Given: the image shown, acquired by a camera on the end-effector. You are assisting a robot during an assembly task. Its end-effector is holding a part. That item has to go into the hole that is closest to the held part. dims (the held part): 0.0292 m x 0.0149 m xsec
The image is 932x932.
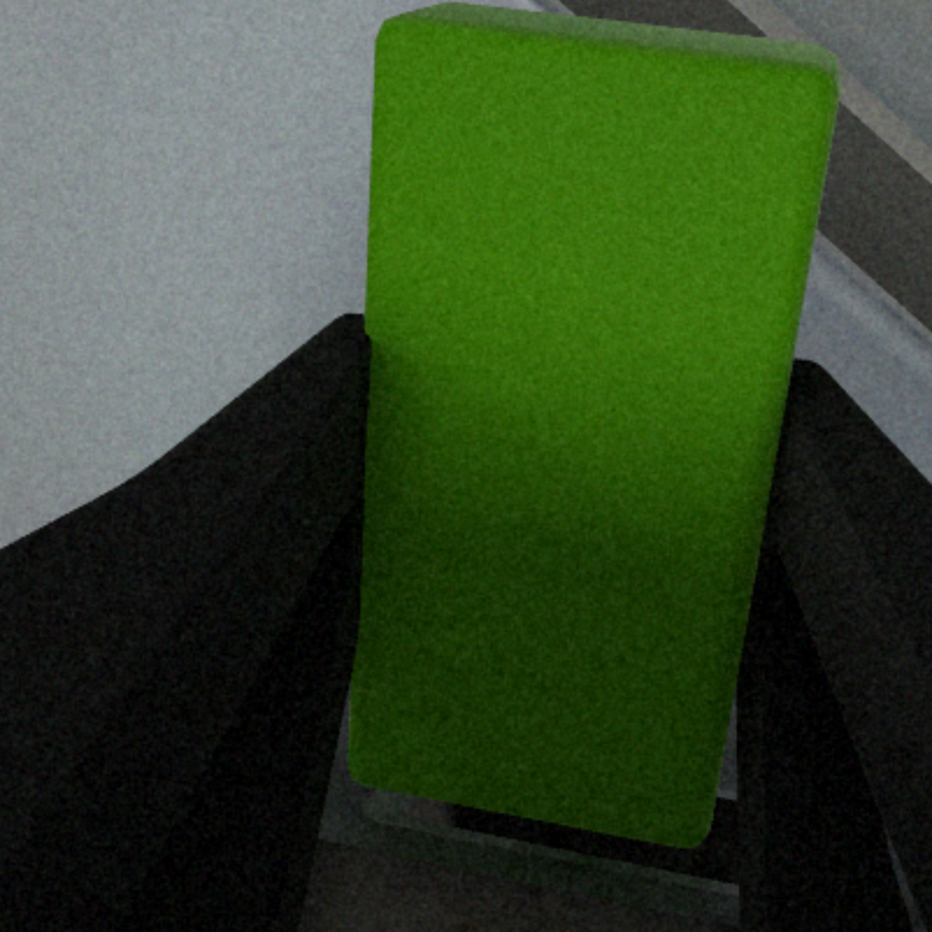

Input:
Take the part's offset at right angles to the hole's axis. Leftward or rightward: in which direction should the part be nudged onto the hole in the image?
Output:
Rightward
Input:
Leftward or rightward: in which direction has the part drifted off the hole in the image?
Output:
Leftward
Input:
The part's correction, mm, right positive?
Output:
5.8 mm
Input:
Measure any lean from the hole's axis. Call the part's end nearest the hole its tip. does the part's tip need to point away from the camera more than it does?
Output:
no
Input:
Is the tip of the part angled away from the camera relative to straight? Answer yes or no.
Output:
yes
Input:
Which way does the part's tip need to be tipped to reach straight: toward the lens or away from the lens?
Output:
Toward the lens, by 11°.
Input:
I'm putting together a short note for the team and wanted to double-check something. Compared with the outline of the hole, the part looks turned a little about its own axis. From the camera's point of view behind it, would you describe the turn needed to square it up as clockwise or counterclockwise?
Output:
Clockwise
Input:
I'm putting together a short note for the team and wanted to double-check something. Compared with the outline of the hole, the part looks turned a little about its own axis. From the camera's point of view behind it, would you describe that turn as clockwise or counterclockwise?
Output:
Counterclockwise
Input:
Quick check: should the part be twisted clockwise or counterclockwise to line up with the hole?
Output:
clockwise
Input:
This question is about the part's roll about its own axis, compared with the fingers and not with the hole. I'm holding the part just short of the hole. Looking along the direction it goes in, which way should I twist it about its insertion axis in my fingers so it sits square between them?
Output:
Counterclockwise
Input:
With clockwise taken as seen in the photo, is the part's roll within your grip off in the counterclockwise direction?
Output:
No
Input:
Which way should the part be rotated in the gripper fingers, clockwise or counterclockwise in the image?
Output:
Counterclockwise
